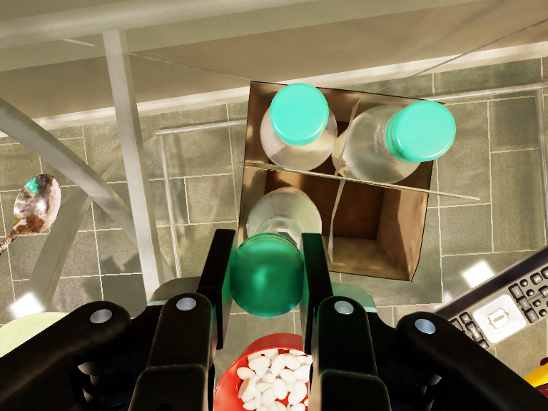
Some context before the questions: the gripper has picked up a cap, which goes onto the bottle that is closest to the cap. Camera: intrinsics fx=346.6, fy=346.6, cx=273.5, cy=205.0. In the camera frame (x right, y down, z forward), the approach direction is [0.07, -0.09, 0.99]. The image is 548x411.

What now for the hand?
Swing the cap's rear end 5° to the left, pivoting on its leading end. Move the cap 2.1 mm to the right. Then guide it straight on.
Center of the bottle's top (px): [278, 249]
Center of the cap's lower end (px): [267, 267]
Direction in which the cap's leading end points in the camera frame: [-0.02, -0.08, 1.00]
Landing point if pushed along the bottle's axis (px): [273, 248]
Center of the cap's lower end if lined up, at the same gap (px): [273, 268]
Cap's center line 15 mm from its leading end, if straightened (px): [263, 279]
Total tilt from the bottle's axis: 5°
